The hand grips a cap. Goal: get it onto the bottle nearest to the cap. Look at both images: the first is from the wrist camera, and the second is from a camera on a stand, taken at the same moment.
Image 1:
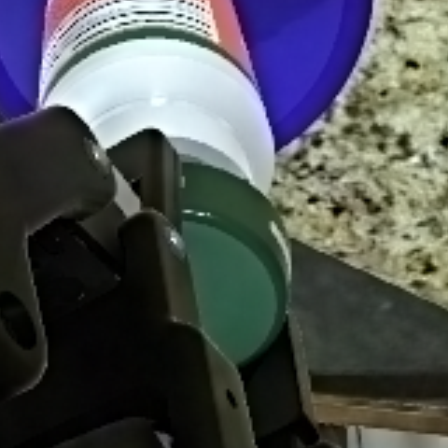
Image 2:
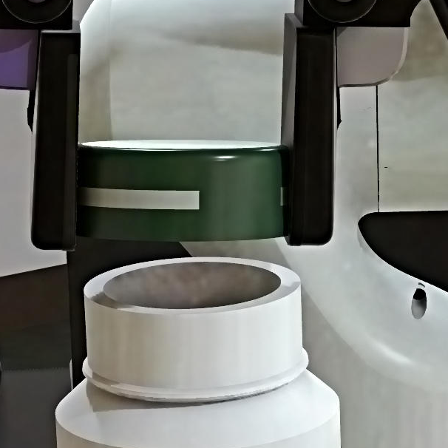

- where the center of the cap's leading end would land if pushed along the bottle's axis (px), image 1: (181, 221)
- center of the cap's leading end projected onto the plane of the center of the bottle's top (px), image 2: (182, 290)
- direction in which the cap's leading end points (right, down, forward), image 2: [0.00, 0.99, 0.13]
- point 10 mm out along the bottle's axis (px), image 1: (165, 251)
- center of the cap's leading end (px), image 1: (185, 250)
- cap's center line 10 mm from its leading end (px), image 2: (180, 174)
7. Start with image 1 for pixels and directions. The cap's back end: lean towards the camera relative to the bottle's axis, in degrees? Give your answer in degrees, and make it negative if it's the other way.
-1
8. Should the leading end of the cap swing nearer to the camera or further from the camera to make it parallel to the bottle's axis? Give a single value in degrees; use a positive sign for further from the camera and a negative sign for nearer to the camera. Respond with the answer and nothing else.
+1
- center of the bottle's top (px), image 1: (161, 223)
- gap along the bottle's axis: 10 mm
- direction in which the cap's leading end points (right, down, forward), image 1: [0.09, -0.54, 0.84]
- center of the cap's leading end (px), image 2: (180, 232)
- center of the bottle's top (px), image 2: (191, 284)
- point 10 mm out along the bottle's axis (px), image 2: (189, 228)
